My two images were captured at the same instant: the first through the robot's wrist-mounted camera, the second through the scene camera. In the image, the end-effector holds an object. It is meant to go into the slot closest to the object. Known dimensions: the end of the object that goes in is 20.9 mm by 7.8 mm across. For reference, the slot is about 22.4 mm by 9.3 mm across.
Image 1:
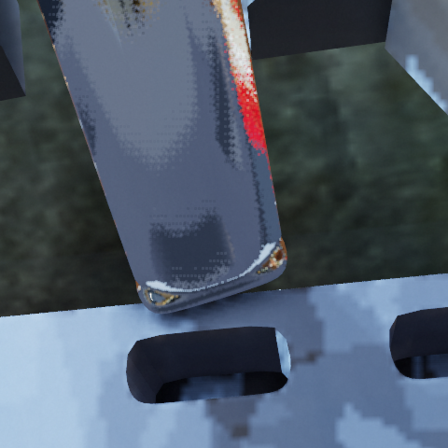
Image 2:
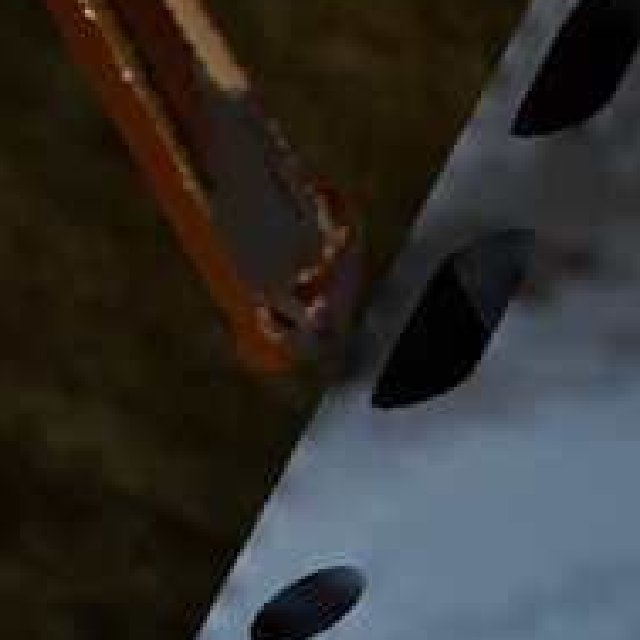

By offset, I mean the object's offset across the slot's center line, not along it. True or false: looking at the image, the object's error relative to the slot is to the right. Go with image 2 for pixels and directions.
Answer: False
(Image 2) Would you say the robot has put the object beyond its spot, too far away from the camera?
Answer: Yes
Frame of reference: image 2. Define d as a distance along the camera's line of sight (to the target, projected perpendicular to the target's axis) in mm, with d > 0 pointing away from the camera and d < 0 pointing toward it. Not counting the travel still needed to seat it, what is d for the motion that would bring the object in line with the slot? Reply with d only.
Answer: -8.0
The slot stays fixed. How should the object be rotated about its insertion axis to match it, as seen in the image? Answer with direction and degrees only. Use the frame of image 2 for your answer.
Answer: clockwise 12 degrees
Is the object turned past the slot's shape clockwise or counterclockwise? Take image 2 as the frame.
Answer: counterclockwise
